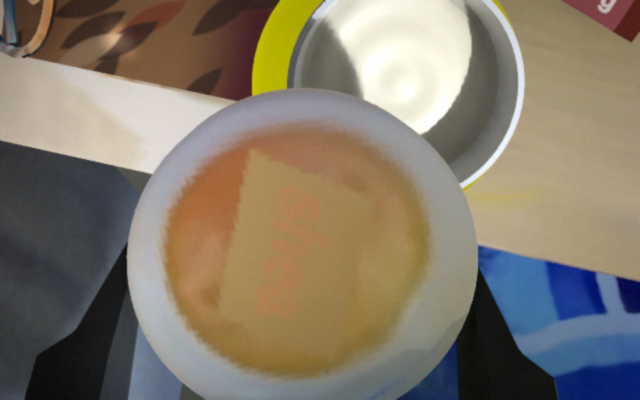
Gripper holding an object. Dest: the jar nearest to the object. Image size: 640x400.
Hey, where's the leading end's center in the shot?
(303, 247)

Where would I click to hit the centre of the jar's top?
(404, 91)

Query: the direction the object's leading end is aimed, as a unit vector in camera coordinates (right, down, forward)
[-0.04, -0.25, 0.97]

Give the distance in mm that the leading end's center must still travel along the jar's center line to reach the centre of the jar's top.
Unclear from nearly end-on: roughly 24 to 42 mm. A look from the side would help.

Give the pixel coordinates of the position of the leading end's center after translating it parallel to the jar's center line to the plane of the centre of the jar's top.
(315, 201)

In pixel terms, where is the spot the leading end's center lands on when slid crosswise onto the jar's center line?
(417, 110)

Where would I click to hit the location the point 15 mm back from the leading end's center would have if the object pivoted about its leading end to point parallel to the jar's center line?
(296, 273)

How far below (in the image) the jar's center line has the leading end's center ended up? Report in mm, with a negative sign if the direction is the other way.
30

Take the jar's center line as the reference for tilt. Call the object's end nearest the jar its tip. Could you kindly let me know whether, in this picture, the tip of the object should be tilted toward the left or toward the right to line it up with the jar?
The tip should be tilted toward the right.

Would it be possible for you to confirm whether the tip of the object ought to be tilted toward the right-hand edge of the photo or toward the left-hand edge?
It ought to be tilted toward the right-hand edge.
